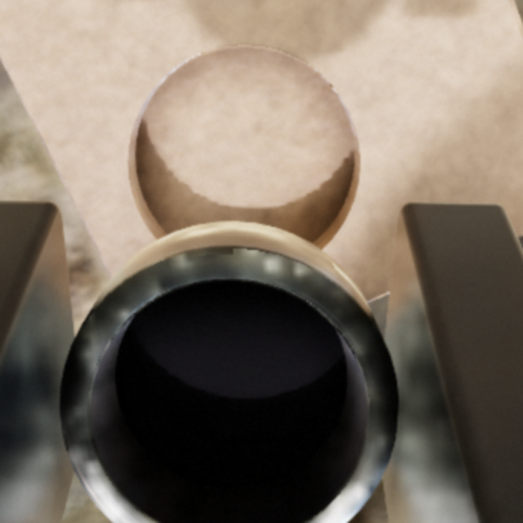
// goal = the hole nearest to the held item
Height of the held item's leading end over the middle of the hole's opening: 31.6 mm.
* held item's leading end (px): (231, 368)
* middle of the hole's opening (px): (243, 166)
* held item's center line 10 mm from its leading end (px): (229, 412)
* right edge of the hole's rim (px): (360, 166)
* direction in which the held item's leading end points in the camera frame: [0.01, -0.29, 0.96]
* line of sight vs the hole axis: 7°
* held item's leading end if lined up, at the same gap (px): (237, 215)
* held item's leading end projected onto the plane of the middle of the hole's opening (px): (239, 279)
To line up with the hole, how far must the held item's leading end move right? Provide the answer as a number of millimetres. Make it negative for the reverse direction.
0
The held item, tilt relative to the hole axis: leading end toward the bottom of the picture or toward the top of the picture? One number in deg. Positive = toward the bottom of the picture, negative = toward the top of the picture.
0
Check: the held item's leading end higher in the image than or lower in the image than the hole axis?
lower
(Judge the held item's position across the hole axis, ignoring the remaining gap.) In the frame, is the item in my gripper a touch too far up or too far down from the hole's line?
down
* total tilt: 0°
